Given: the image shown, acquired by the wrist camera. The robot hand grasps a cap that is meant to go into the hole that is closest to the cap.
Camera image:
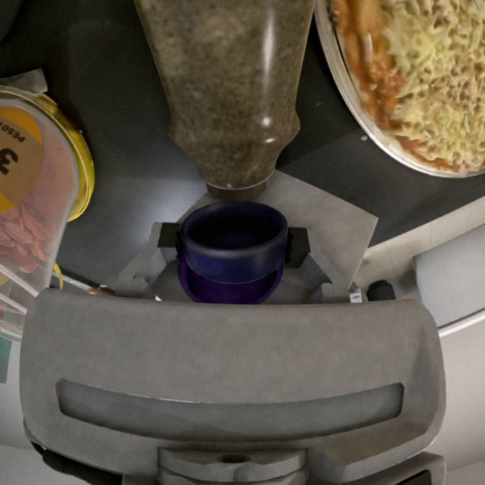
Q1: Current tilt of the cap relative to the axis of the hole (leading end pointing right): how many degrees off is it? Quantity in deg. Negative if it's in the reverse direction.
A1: -5

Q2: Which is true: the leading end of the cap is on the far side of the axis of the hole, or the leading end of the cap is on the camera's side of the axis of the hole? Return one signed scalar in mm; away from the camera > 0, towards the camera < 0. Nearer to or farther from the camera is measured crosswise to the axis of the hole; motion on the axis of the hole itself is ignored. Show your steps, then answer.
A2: Leading end at x=235, y=252, hole at x=229, y=260
Gap along the axis ≈ 11.2 mm
Pushed straight in, it lands at x=236, y=261
Its miss has a component of 2.1 px towards the camera
Scale that way ≈ 1.43 px/mm
Offset = 2.1 / 1.43 = 1.5 mm
Answer: -1.5

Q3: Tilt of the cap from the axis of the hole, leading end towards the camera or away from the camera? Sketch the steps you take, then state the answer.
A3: If it were straight, the cap would be seen about 31° from end-on
It's seen about 55° from end-on
Its rear end leans 55 - 31 = 24° away from the camera, so its leading end points towards the camera
Answer: Towards

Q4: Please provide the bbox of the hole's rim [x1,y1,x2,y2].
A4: [181, 221, 278, 307]

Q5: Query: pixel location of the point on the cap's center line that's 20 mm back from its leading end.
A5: x=233, y=221

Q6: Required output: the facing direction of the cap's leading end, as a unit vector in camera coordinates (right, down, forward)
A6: [0.03, 0.84, 0.54]

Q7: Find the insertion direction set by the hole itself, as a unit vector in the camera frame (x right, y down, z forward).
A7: [0.05, 0.54, 0.84]

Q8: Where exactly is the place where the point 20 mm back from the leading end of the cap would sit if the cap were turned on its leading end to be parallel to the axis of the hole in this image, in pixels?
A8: x=232, y=231

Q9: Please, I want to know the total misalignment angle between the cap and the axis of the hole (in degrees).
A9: 24°
